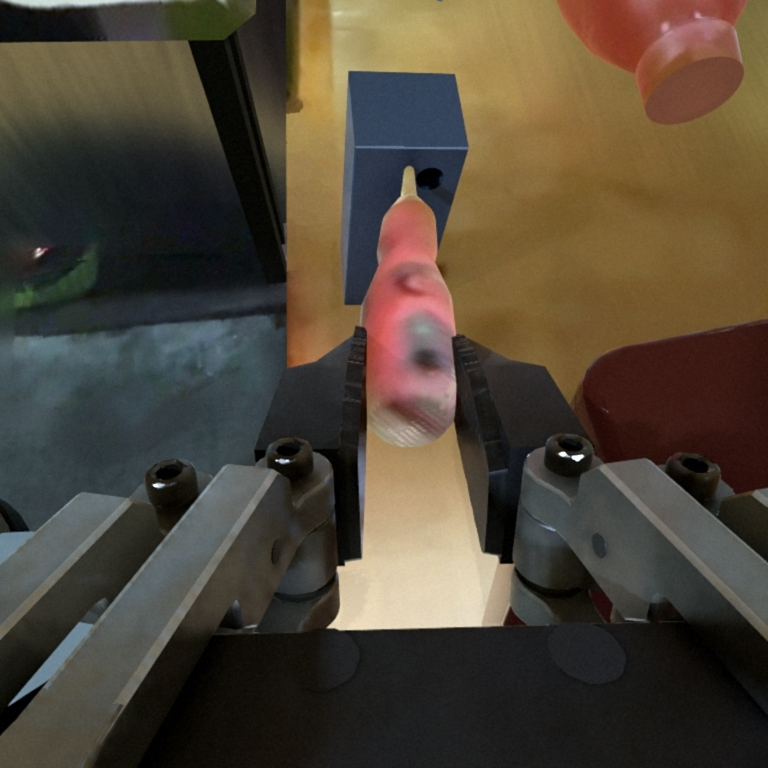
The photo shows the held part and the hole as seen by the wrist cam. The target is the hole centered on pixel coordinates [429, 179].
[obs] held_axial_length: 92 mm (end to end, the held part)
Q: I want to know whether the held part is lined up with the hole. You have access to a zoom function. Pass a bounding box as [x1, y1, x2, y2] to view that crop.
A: [310, 100, 500, 290]
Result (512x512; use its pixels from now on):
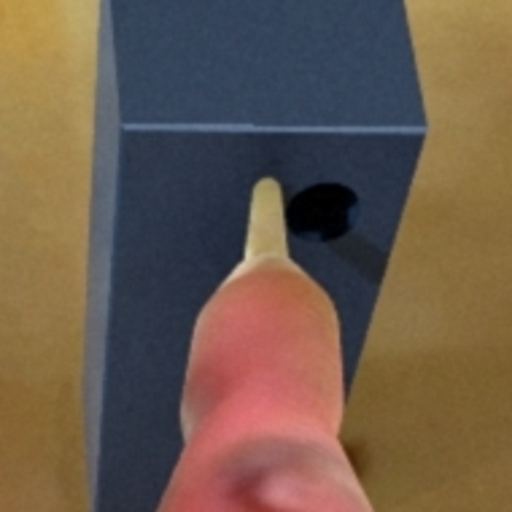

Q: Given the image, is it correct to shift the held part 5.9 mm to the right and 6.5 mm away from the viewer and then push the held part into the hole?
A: No. Swing the held part's rear end 3° to the right and 15° away from the viewer, pivoting on its leading end. Then make that move, and slide it straight in.

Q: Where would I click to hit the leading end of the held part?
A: (266, 192)

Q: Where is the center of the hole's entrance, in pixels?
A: (322, 213)

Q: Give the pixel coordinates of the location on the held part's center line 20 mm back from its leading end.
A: (269, 302)

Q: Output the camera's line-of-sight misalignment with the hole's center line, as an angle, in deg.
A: 48

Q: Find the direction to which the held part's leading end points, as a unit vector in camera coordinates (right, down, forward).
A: [0.01, -0.79, 0.62]

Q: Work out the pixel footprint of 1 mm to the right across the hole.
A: 8.8

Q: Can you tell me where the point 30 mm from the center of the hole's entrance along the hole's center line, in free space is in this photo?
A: (354, 430)

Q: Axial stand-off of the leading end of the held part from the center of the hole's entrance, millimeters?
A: 1.6 mm

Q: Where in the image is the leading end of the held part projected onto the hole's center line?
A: (324, 224)

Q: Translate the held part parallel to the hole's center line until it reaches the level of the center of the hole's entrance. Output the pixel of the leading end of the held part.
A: (265, 181)

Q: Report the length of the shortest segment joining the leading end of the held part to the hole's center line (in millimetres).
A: 8.8

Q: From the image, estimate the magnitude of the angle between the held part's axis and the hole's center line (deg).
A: 16
